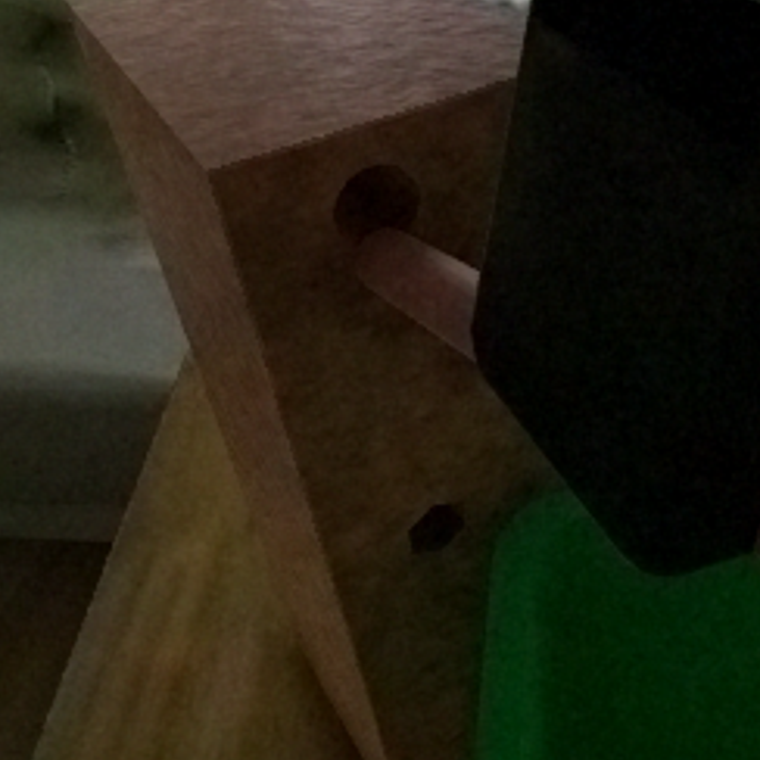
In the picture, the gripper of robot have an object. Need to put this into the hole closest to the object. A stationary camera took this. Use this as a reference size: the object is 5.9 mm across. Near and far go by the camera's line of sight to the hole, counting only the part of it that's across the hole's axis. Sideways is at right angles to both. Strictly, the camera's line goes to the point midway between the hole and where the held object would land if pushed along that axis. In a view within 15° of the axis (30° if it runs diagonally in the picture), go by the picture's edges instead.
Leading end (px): [381, 256]
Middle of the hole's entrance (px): [378, 206]
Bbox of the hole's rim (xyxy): [333, 163, 420, 246]
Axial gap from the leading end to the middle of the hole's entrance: 1.3 mm
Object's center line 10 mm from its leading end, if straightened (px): [433, 310]
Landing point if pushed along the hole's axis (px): [374, 249]

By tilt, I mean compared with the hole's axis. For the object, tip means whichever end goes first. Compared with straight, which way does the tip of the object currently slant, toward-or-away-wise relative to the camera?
Away from the camera

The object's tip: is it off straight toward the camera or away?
Away, by 15.1°.

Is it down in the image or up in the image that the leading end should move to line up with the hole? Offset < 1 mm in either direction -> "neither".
Up

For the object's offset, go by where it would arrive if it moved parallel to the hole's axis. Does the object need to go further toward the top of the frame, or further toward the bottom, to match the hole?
Further toward the top

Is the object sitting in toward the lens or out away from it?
out

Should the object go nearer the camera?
Yes
